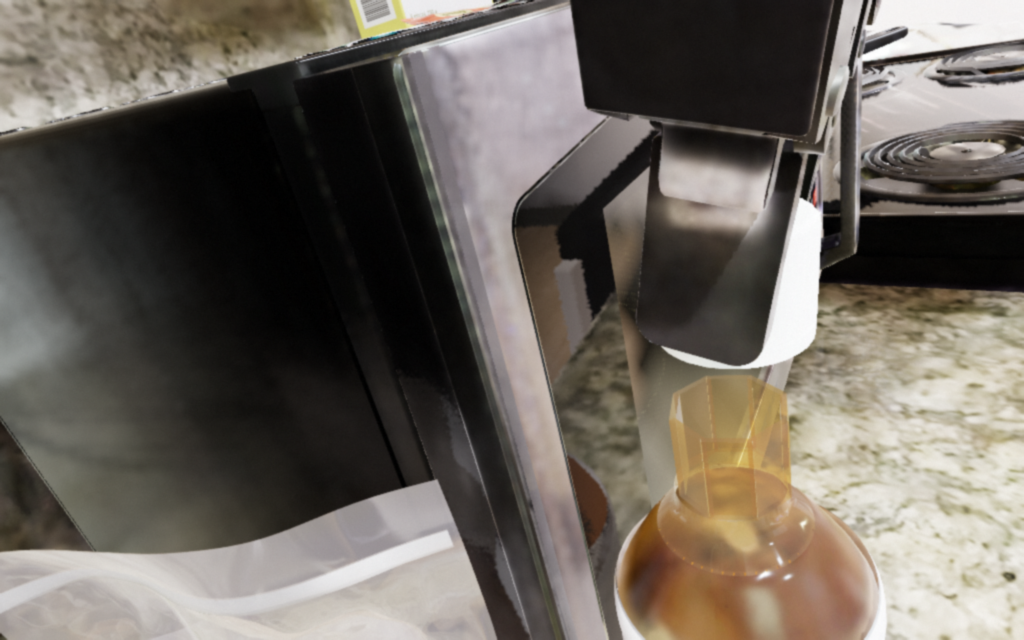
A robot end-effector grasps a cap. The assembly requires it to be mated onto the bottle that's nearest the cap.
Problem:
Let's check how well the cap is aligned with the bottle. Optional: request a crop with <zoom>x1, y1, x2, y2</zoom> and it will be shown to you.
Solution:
<zoom>600, 240, 850, 490</zoom>
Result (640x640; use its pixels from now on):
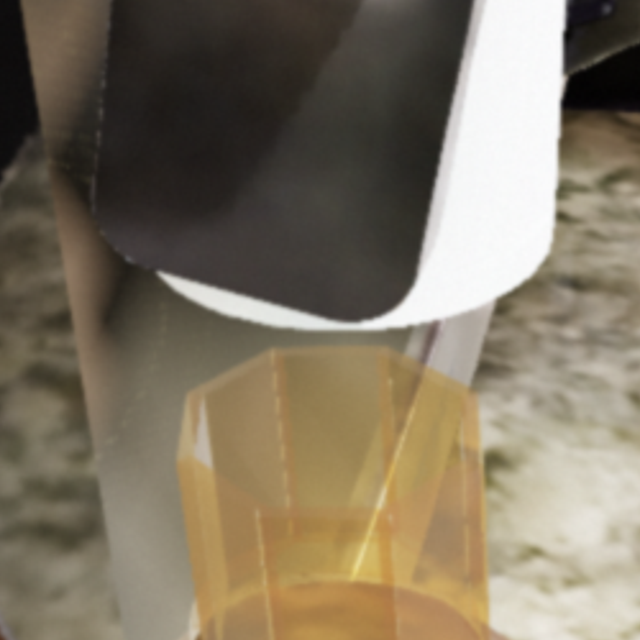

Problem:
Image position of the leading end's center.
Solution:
[339, 229]

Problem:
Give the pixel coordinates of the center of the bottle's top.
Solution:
[325, 426]

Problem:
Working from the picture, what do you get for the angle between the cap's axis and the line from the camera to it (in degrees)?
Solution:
60°

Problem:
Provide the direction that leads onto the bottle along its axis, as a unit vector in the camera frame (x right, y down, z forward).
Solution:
[0.22, 0.87, 0.44]

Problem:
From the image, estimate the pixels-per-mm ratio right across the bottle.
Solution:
12.4

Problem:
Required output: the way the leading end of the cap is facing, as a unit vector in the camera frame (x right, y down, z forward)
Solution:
[0.21, 0.87, 0.44]

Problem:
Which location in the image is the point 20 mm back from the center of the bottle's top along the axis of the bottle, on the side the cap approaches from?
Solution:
[307, 223]

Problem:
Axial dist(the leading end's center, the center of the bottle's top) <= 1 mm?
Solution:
No

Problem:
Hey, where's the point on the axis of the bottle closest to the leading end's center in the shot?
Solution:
[308, 238]

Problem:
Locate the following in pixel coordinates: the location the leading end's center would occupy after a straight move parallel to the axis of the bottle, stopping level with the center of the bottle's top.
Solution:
[354, 417]

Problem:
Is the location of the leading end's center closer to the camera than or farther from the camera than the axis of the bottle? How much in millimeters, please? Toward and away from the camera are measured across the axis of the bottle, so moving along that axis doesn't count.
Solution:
Farther, 1.1 mm

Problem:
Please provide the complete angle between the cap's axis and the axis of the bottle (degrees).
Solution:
1°

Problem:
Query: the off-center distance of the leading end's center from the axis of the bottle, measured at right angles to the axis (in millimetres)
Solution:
2.7 mm
